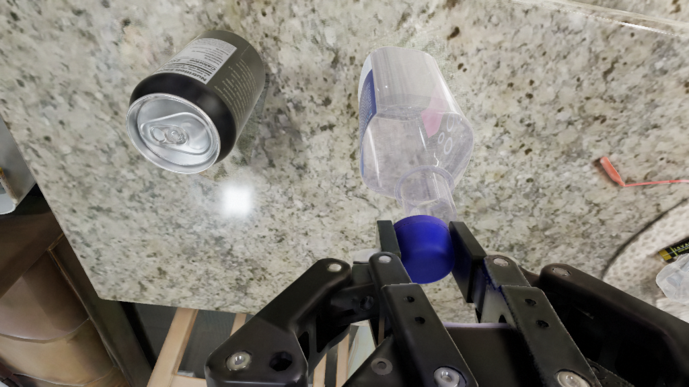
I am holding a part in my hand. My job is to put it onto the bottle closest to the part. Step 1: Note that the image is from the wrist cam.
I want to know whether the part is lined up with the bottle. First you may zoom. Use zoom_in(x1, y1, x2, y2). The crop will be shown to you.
zoom_in(350, 170, 480, 300)
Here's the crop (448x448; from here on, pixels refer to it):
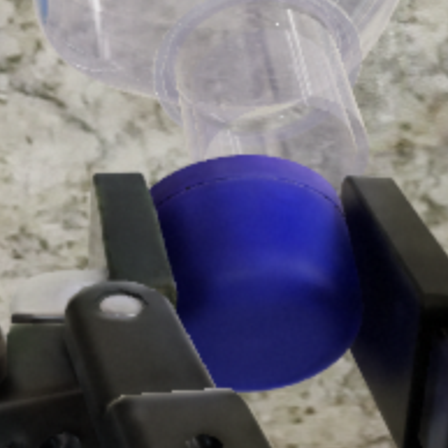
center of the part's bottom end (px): (234, 225)
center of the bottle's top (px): (279, 160)
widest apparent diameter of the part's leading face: 215 px
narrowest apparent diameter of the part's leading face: 134 px
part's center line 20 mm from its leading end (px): (254, 341)
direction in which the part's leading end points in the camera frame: [0.02, -0.69, 0.73]
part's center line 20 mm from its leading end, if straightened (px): (255, 335)
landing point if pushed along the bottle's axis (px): (228, 199)

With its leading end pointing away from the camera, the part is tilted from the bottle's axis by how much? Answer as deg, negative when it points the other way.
-4

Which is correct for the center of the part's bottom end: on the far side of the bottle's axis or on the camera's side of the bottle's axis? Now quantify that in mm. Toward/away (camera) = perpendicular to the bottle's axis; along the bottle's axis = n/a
far side, 5.9 mm

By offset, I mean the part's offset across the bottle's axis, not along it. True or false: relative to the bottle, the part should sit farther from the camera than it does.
False

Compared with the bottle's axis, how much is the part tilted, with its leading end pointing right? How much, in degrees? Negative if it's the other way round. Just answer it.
1

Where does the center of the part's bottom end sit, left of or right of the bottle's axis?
left

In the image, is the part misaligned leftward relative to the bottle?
Yes
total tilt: 4°
